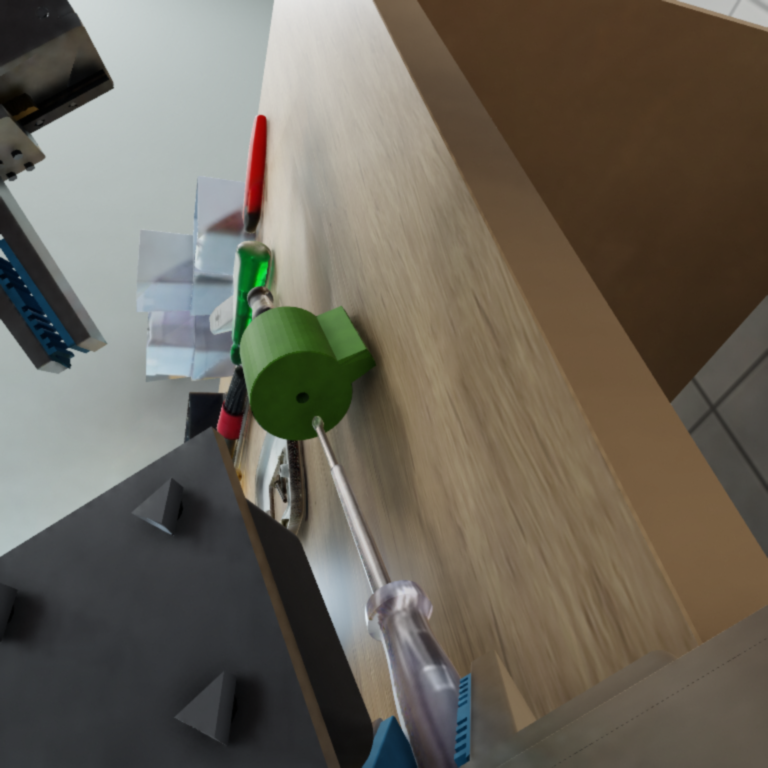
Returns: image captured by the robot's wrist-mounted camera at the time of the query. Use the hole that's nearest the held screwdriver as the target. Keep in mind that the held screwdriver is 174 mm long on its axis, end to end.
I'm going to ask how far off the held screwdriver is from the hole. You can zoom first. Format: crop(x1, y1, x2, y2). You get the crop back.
crop(270, 370, 380, 480)
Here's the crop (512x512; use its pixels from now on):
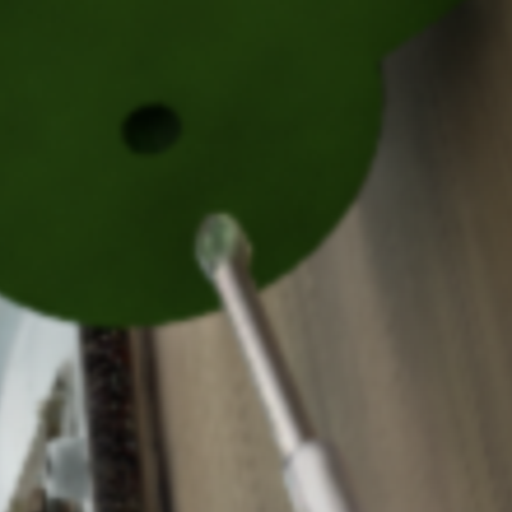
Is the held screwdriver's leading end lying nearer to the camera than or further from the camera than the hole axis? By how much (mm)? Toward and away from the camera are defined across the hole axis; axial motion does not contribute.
3.8 mm further
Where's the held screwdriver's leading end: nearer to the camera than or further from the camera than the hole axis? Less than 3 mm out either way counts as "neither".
further
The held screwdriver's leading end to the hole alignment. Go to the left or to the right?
left
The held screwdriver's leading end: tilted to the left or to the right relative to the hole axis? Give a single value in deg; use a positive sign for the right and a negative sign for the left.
-1
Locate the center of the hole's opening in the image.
[151, 130]
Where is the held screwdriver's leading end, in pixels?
[216, 229]
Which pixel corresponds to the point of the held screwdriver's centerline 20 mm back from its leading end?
[270, 367]
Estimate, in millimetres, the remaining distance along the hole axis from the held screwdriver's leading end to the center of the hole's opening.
11.9 mm
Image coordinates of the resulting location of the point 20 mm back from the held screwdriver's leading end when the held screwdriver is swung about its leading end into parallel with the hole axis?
[265, 366]
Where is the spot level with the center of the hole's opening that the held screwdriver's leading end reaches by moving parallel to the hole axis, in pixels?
[190, 156]
